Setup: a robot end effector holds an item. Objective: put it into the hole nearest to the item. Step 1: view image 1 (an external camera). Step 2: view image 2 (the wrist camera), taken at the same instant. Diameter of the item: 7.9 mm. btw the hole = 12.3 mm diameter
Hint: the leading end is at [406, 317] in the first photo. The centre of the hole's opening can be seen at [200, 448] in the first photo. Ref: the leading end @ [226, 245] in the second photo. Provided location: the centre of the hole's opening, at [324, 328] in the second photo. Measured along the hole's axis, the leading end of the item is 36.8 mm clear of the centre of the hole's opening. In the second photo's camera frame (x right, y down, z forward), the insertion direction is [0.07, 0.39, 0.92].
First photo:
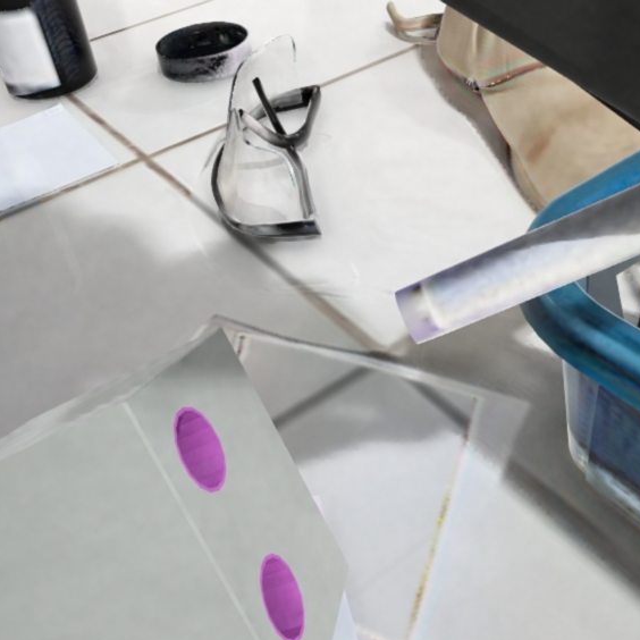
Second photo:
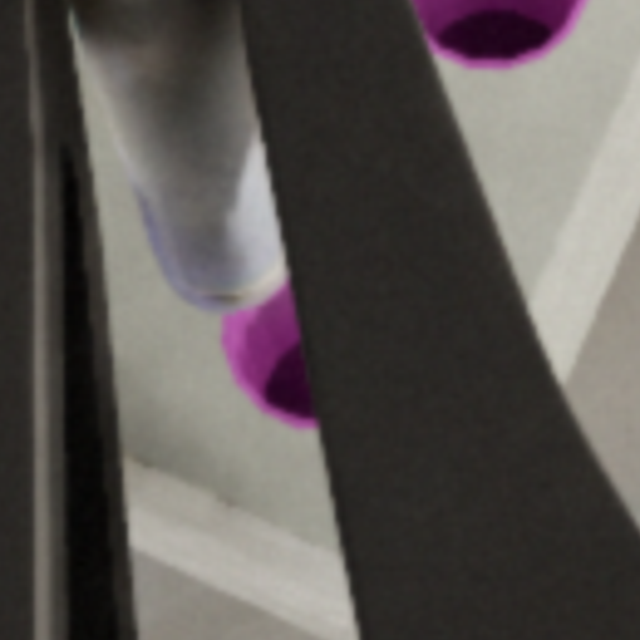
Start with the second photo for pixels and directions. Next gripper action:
Move the item 3.1 mm right and 4.3 mm up in the image. Then slide it straight in.
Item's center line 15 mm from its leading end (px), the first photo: [513, 272]
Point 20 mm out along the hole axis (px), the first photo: [315, 399]
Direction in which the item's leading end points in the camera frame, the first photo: [-0.87, 0.39, 0.31]
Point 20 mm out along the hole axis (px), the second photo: [303, 248]
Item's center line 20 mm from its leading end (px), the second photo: [195, 131]
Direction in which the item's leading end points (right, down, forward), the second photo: [0.06, 0.41, 0.91]
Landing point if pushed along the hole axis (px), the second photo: [277, 393]
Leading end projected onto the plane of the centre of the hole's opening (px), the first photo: [186, 416]
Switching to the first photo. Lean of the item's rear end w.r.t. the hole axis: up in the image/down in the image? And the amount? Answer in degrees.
1° down
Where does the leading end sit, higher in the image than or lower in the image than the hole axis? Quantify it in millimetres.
5.3 mm higher
